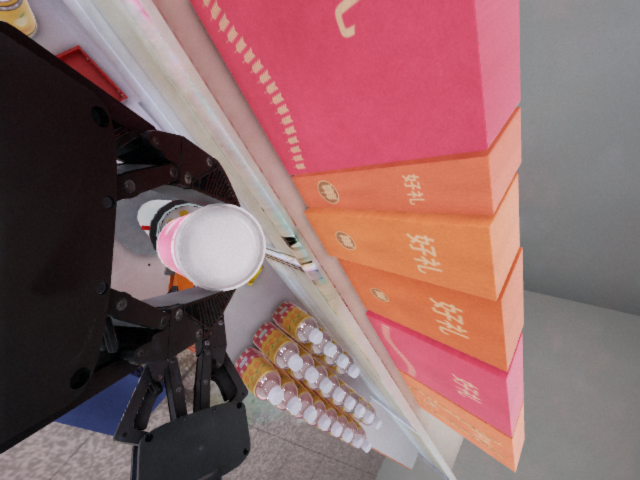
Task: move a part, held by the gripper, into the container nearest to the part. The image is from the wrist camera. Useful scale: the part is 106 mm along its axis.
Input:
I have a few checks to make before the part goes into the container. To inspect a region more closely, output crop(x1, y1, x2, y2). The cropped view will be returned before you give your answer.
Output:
crop(100, 180, 250, 330)
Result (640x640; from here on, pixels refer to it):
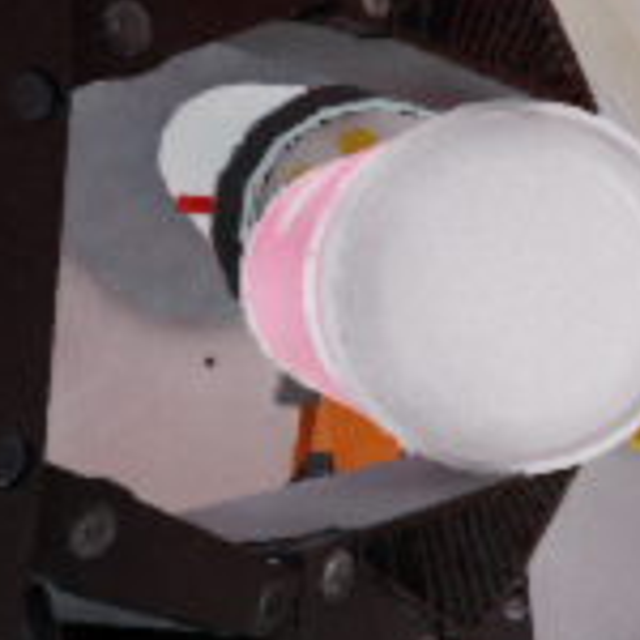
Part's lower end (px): (389, 278)
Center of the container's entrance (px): (390, 225)
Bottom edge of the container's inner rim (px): (401, 344)
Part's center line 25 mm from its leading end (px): (415, 279)
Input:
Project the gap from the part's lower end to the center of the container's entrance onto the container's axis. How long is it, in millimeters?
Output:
Can't tell exactly when looking along the axis: roughly 25 to 57 mm. A look from the side would help.
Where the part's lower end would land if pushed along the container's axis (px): (364, 261)
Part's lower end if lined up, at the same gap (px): (417, 238)
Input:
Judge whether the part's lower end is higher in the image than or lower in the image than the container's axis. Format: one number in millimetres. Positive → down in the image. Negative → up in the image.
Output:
+9.0
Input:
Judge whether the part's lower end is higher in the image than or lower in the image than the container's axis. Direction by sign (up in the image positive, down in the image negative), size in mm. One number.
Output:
-9.0
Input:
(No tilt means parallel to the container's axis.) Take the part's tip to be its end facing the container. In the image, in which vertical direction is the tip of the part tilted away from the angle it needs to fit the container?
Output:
Down
